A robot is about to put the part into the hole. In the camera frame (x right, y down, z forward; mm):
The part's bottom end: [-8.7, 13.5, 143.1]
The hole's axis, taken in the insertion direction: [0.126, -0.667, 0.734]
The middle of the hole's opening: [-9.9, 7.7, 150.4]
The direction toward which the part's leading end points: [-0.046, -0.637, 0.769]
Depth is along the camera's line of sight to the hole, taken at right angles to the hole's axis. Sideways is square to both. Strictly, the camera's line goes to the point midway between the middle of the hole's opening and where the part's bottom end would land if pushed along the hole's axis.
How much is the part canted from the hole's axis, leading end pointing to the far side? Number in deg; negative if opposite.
+5

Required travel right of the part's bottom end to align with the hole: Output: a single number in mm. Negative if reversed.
-2.2

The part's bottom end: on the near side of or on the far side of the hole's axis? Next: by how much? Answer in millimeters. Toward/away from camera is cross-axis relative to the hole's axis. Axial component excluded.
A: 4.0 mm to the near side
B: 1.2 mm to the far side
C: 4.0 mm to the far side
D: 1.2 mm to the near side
D

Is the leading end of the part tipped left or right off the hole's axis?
Left
